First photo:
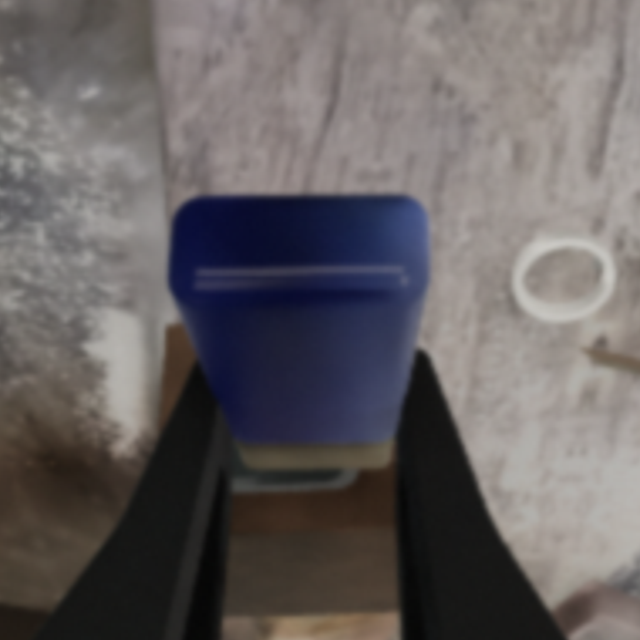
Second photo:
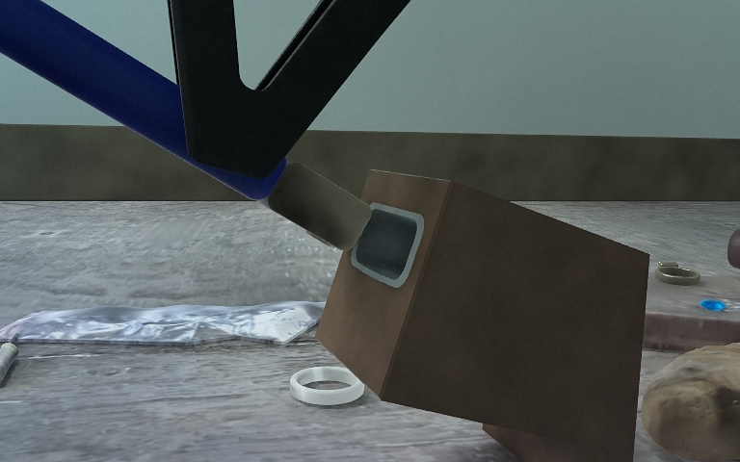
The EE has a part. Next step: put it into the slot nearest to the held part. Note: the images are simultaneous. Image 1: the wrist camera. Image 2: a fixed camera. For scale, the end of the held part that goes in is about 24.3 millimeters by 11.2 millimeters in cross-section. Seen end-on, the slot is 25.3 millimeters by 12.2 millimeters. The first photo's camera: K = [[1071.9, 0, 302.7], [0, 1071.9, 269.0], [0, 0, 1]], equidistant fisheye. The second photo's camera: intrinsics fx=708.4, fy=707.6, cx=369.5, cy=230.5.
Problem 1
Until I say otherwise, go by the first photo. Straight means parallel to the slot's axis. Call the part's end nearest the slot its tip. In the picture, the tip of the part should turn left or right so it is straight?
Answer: right
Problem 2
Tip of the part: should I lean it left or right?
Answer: Right.
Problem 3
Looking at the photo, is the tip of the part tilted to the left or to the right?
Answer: To the left.
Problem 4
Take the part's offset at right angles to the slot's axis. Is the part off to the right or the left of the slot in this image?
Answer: The right
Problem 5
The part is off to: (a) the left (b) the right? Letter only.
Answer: b
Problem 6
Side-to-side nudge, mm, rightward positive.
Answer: -8 mm
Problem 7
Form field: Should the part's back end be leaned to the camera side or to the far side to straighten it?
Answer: The back end should be leaned 13° to the far side.
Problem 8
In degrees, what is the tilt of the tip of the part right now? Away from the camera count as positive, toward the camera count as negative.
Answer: +13°
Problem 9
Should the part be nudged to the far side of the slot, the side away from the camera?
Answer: Yes
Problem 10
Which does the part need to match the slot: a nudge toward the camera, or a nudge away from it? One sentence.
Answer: It needs a nudge away from the camera.
